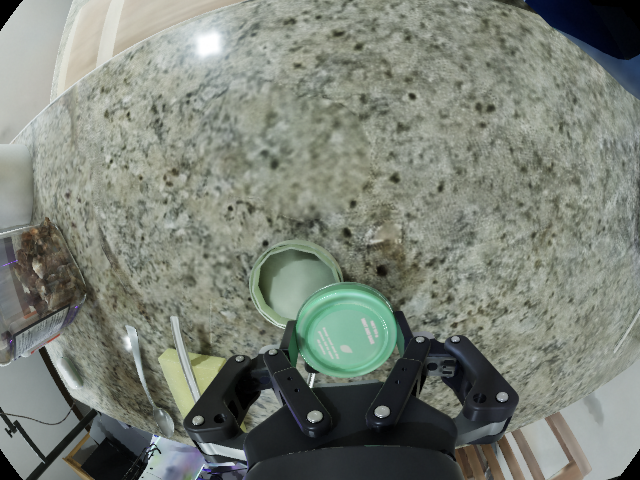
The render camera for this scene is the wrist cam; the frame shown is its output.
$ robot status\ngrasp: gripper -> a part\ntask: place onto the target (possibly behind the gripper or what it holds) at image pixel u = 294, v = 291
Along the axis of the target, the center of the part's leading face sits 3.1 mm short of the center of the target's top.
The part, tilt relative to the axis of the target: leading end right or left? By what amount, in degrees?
left, 0.4°
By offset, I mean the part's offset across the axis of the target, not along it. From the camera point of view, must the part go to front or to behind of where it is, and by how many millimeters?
To front, 21.8 mm
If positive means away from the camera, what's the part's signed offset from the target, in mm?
+21.8 mm
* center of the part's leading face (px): (346, 328)
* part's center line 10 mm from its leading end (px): (346, 336)
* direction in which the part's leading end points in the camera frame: [0.07, -0.18, 0.98]
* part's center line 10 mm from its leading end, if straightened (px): (346, 336)
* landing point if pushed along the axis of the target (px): (346, 326)
